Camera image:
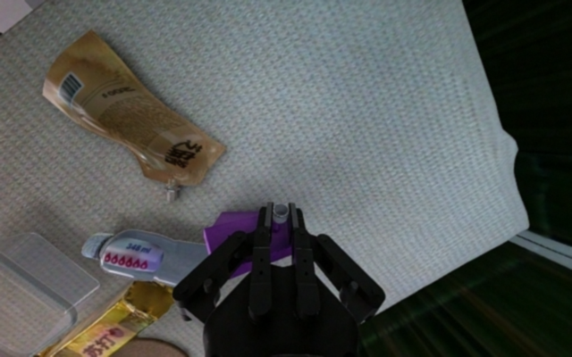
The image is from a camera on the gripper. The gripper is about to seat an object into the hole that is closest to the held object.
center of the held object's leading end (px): [279, 217]
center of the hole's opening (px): [273, 227]
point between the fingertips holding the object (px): [280, 213]
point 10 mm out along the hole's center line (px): [274, 220]
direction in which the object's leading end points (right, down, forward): [-0.09, 0.66, 0.75]
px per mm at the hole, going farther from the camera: 0.6
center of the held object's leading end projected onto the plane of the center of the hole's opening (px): [277, 229]
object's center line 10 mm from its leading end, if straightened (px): [281, 209]
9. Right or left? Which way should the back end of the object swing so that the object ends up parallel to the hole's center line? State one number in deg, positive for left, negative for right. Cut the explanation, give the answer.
-1
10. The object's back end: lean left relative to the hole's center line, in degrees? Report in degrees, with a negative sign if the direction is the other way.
+1
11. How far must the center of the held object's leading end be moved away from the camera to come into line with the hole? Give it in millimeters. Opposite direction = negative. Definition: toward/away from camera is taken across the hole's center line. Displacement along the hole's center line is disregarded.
+2.3
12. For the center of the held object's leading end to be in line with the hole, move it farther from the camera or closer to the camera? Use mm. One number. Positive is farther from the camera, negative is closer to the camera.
+2.3
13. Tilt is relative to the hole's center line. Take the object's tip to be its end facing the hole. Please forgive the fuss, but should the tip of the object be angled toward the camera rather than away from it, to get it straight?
Yes
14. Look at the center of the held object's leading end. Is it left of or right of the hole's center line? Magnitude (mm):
5.0 mm right
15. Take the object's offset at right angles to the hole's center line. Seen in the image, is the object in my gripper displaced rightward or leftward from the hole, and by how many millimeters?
Rightward, 5.0 mm
